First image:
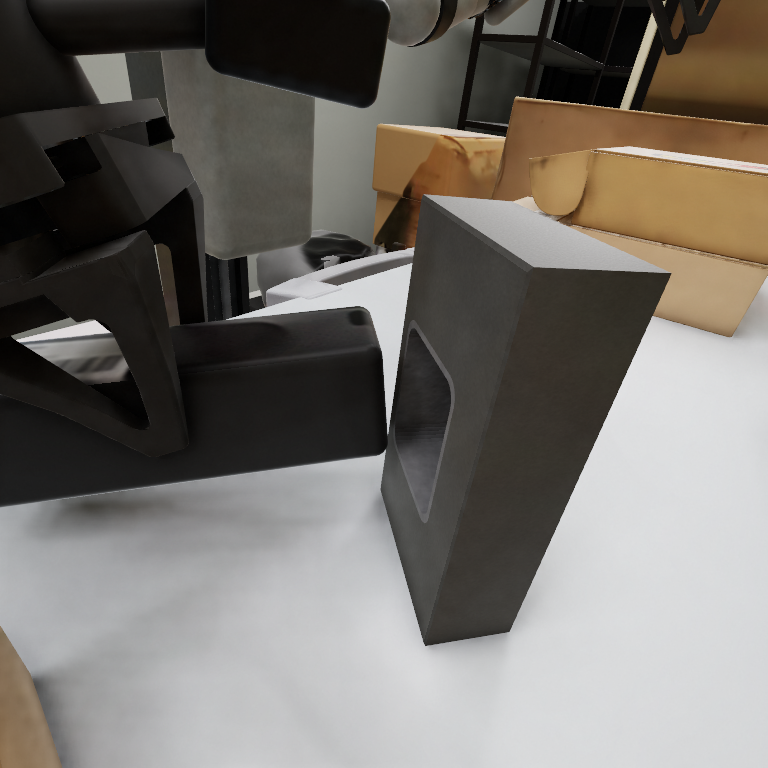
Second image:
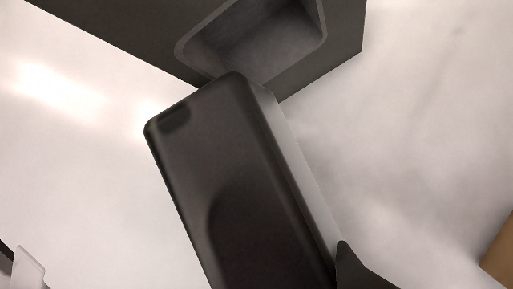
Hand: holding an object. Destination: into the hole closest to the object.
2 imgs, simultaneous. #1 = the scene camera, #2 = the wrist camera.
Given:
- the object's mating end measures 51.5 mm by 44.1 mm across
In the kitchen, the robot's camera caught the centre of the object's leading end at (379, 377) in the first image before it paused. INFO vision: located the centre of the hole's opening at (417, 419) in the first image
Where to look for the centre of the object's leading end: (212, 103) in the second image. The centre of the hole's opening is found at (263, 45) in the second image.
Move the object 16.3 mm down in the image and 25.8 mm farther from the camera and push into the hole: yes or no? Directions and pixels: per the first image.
No. That move goes the wrong way. Swing the object's rear end 5.5 deg up in the image and 7.9 deg closer to the camera, pivoting on its leading end. Shift the object 16.3 mm down in the image and 25.8 mm closer to the camera. Then slide it straight in.
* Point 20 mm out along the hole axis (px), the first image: (363, 421)
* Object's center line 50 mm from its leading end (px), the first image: (256, 392)
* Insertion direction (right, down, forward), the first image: [0.97, -0.02, 0.23]
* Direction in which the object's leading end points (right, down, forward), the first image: [0.99, -0.12, 0.10]
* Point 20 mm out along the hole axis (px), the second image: (286, 86)
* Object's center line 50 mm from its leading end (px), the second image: (263, 210)
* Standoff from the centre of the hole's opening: 7.9 mm
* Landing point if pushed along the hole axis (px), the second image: (205, 88)
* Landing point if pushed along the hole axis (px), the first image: (397, 377)
